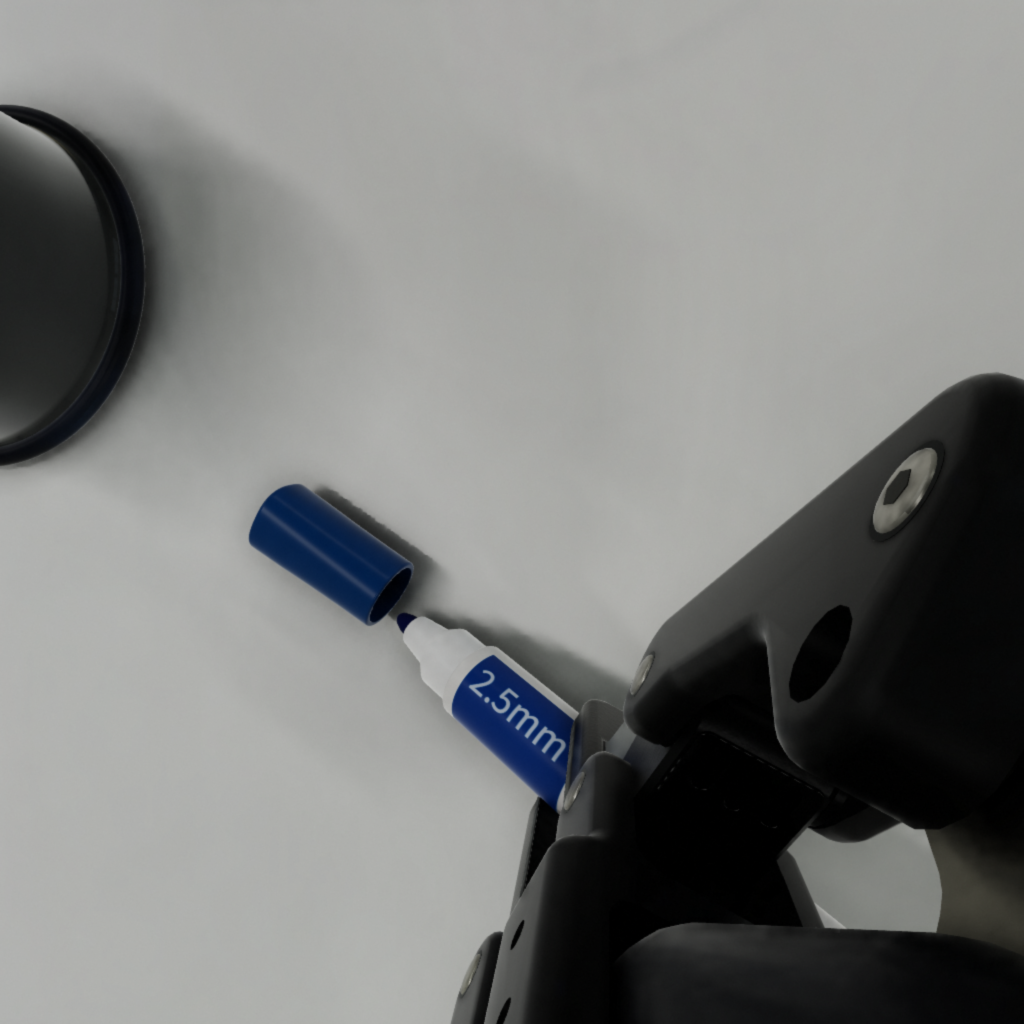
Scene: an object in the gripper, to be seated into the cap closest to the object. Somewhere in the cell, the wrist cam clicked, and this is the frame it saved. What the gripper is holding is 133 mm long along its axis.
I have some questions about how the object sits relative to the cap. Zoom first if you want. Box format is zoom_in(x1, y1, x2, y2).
zoom_in(300, 470, 510, 680)
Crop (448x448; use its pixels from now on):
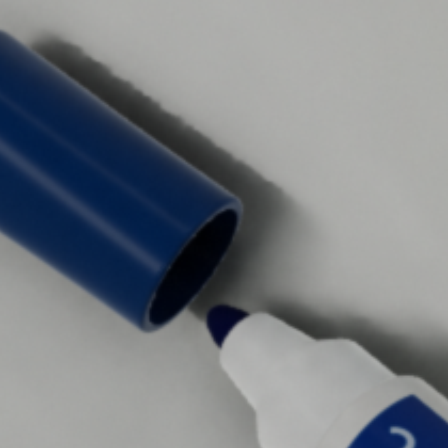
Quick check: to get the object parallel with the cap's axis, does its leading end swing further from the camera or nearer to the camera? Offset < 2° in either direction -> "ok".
Nearer
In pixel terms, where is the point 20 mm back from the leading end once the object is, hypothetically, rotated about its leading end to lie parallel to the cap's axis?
[373, 426]
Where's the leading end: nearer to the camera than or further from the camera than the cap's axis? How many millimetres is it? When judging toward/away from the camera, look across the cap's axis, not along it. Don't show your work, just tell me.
Further, 1 mm
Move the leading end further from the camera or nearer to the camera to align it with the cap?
Nearer
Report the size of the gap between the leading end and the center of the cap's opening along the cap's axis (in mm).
4 mm
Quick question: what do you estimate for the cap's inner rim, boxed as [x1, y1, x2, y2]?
[149, 209, 237, 324]
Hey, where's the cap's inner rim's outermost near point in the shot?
[178, 255]
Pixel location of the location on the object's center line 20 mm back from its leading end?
[340, 422]
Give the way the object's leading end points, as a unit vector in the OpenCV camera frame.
[-0.69, -0.44, 0.58]
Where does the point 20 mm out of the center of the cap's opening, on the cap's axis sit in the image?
[355, 381]
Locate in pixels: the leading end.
[211, 310]
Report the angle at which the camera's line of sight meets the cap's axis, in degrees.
74°
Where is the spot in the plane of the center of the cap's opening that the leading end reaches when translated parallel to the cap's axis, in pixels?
[182, 290]
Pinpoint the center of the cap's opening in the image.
[194, 267]
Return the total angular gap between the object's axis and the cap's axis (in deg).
24°
